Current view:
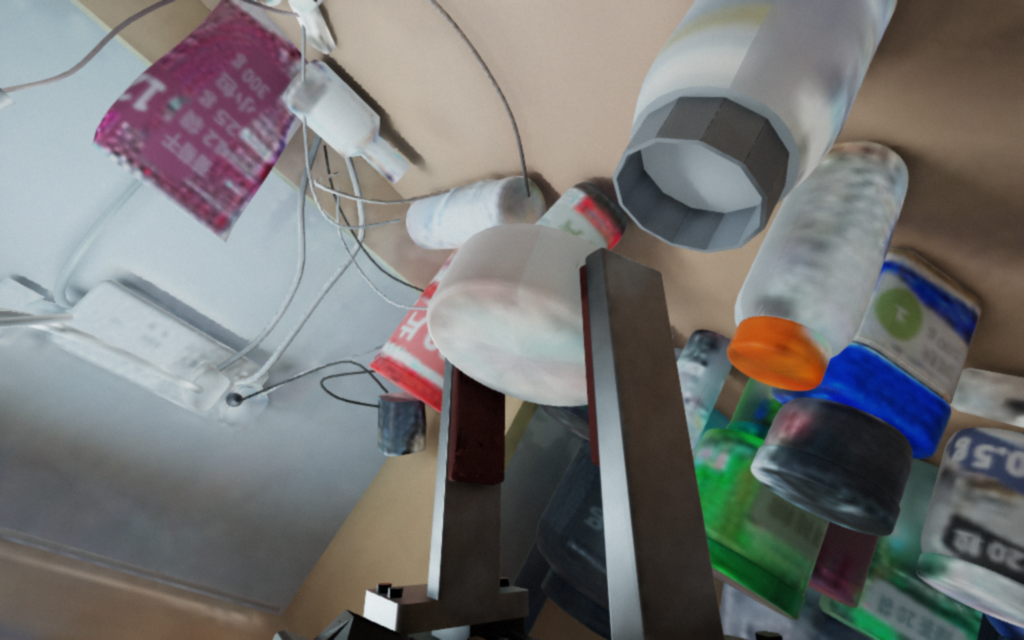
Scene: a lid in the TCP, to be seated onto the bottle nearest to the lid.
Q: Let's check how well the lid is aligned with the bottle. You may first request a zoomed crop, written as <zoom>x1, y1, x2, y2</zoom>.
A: <zoom>370, 0, 850, 480</zoom>
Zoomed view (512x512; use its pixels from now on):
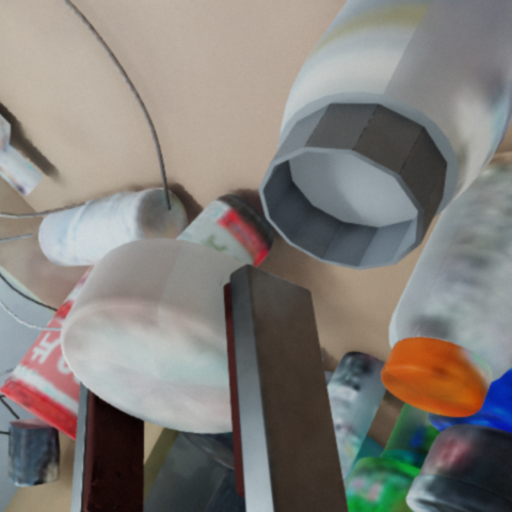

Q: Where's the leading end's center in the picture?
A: [183, 315]

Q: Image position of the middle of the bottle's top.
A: [334, 215]

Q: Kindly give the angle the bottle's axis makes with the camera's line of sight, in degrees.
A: 51°

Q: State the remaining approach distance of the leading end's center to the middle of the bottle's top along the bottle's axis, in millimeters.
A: 47.1 mm

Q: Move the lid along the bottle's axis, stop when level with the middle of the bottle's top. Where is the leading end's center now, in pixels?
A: [266, 184]

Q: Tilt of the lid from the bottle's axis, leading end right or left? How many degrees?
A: Left, 11°

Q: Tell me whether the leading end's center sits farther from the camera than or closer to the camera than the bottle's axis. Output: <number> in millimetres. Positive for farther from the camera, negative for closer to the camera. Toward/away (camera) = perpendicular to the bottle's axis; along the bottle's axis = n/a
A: 1.8

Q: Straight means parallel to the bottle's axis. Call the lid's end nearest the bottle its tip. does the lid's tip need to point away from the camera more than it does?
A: no

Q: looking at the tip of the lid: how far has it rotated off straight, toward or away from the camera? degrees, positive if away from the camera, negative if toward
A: +17°
